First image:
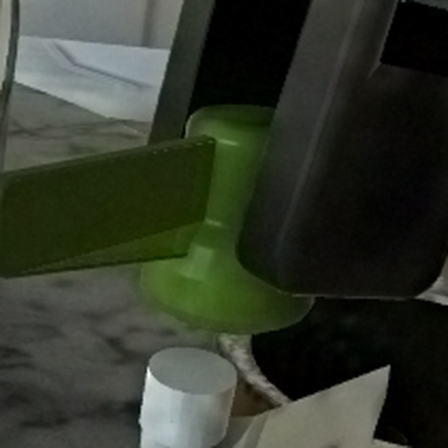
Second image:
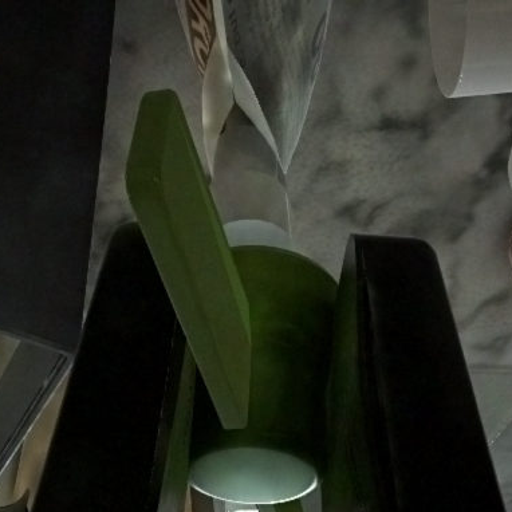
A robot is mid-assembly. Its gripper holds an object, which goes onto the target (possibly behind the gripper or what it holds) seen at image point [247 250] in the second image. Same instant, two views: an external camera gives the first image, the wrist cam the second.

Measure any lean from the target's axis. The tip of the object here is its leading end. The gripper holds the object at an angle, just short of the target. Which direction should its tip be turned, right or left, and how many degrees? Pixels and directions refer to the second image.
Left, 4 degrees

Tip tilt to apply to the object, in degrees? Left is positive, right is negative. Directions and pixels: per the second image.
+4°

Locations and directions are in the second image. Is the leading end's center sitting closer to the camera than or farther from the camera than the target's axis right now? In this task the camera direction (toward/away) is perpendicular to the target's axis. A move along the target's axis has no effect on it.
Closer

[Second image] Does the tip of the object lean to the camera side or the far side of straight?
It leans to the far side, by 2°.

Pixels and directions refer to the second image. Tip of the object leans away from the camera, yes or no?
Yes
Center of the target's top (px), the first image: x=192, y=369
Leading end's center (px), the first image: x=222, y=309
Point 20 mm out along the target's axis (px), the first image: x=223, y=199
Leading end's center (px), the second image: x=255, y=292
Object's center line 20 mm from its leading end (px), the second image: x=248, y=472
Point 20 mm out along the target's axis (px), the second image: x=254, y=411
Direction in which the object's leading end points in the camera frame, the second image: [0.06, -0.79, 0.61]
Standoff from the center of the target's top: 7.4 mm
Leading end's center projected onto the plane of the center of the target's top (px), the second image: x=253, y=237
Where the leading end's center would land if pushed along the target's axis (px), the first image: x=211, y=368

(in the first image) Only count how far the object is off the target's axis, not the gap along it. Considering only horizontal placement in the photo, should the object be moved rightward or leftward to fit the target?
It should be moved leftward.

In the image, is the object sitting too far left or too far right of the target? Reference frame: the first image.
Right

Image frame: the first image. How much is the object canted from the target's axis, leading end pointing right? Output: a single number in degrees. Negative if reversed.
1

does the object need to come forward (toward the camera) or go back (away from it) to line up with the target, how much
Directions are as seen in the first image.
forward, 1.0 mm

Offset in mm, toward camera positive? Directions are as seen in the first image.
-1.0 mm
